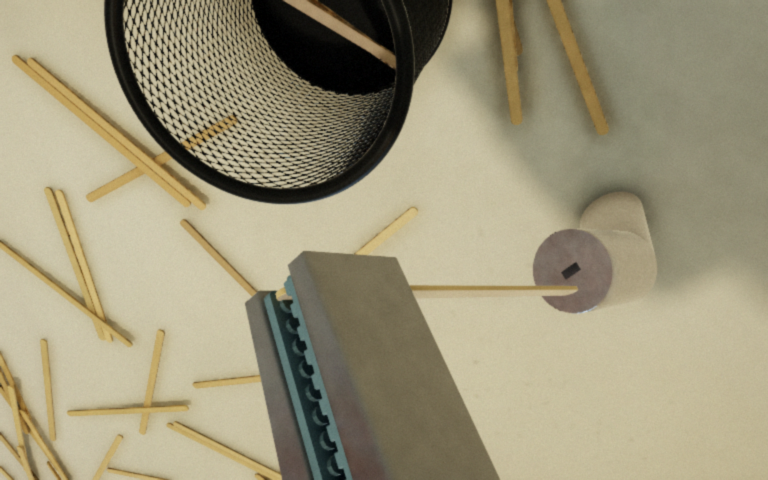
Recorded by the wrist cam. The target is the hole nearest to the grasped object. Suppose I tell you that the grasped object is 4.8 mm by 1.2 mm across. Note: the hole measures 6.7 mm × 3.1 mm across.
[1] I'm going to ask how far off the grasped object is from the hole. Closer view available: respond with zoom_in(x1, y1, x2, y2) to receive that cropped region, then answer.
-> zoom_in(500, 200, 700, 400)
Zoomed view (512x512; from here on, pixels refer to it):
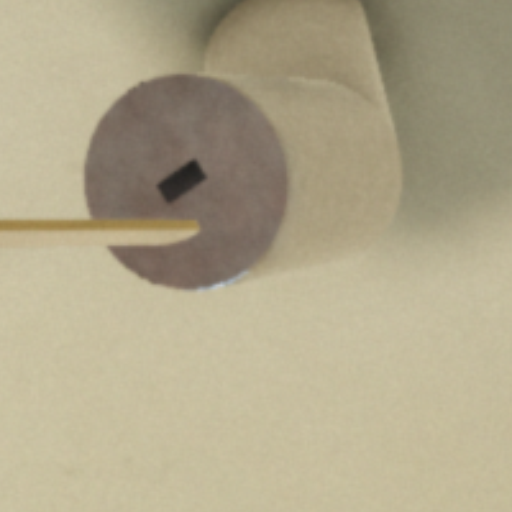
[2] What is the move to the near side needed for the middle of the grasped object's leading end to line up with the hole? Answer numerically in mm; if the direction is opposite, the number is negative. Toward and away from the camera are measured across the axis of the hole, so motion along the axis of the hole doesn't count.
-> -10.5
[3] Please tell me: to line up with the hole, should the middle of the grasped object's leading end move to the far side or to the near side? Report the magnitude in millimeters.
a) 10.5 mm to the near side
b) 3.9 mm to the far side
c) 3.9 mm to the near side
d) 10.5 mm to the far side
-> d
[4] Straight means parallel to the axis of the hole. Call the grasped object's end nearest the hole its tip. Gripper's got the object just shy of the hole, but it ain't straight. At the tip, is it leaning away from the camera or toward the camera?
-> Toward
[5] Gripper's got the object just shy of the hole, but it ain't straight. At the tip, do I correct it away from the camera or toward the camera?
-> Away
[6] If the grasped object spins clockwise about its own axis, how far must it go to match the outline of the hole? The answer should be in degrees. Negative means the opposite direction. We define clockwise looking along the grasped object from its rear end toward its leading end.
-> -8
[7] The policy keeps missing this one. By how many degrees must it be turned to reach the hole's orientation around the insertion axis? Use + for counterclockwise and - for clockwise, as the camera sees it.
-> 8°
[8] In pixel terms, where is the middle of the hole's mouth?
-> (181, 181)
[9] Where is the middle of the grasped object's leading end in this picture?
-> (187, 232)
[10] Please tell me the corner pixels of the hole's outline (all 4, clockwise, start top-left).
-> (155, 185), (194, 158), (207, 177), (168, 204)
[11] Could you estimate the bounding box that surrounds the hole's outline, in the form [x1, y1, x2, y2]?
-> [155, 158, 207, 204]
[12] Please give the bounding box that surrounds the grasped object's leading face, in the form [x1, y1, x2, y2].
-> [169, 219, 206, 244]
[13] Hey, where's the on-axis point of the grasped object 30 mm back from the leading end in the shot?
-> (53, 233)
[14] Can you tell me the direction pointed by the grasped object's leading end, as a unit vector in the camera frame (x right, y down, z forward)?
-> [0.69, 0.06, 0.72]
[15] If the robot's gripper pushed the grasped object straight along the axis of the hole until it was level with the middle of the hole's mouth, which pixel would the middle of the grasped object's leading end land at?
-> (264, 222)
